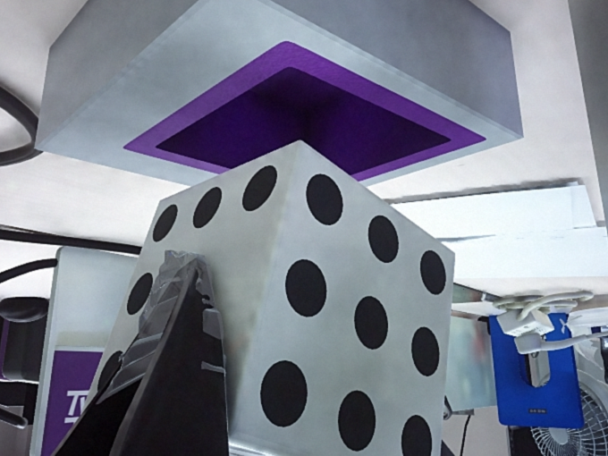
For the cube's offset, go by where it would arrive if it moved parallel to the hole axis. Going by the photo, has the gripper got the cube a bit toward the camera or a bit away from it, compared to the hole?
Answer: A bit toward the camera, 5.2 mm.
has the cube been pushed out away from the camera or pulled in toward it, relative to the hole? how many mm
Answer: pulled in toward the camera, 5.2 mm
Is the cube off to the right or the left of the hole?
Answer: It's off to the right.
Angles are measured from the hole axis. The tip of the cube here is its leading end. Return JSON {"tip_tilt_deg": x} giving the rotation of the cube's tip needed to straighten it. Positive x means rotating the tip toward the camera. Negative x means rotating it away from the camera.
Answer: {"tip_tilt_deg": 11}
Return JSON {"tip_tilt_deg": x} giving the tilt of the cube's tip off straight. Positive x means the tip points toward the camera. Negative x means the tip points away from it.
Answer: {"tip_tilt_deg": -11}
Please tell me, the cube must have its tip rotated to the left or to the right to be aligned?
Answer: To the left.
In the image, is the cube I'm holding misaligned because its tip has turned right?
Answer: Yes
